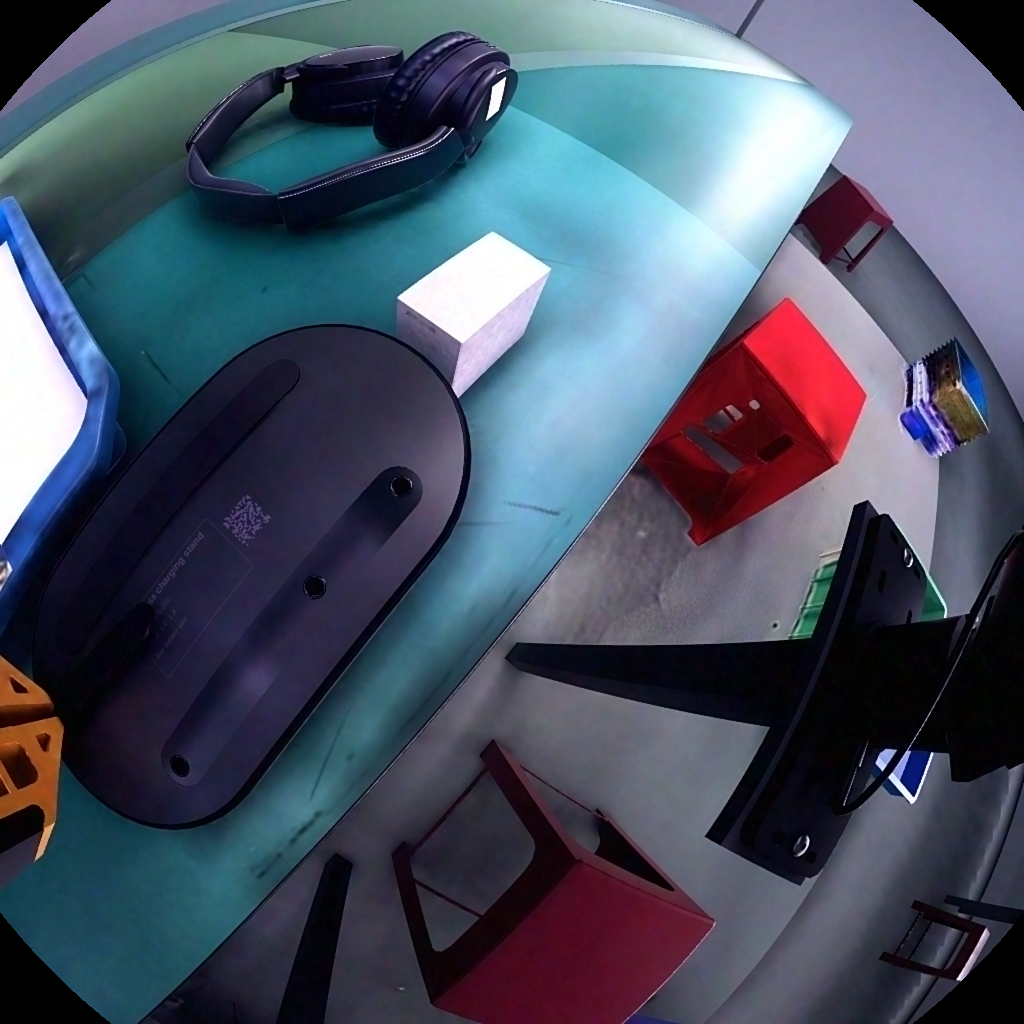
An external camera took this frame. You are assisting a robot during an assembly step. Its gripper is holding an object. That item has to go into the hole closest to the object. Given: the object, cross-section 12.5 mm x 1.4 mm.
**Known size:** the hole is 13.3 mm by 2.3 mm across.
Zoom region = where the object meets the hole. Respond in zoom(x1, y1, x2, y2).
zoom(0, 180, 610, 790)
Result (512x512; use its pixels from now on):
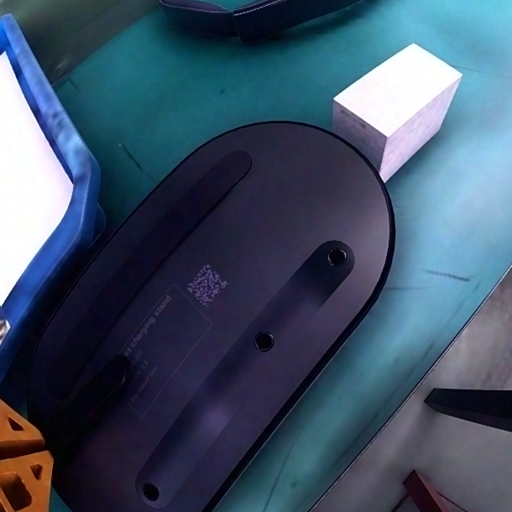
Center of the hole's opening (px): (353, 119)
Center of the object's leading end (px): (127, 360)
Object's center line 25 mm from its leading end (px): (84, 405)
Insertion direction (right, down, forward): [0.58, -0.74, 0.35]
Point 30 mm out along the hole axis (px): (295, 168)
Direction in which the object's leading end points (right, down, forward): [0.70, -0.62, 0.36]
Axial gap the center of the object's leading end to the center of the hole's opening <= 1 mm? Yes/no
No
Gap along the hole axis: 0.1159 m
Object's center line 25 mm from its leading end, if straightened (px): (91, 415)
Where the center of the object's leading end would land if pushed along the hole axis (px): (354, 119)
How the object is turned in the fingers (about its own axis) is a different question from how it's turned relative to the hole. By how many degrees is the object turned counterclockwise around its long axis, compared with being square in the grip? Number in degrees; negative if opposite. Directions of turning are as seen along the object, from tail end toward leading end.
27
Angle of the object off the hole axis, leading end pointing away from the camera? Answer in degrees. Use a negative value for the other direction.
-4
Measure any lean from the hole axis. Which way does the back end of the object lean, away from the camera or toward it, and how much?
Away from the camera, 4 degrees.
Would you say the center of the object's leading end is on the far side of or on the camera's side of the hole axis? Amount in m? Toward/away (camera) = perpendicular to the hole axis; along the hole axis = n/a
0.0003 m to the camera's side
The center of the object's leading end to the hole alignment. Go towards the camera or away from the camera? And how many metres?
0.0003 m away
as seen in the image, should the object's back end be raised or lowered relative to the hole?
it should be lowered.
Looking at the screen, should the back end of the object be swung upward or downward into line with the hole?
downward
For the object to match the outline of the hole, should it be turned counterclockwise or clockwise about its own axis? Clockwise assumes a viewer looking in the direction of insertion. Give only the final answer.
Clockwise
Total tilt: 10°
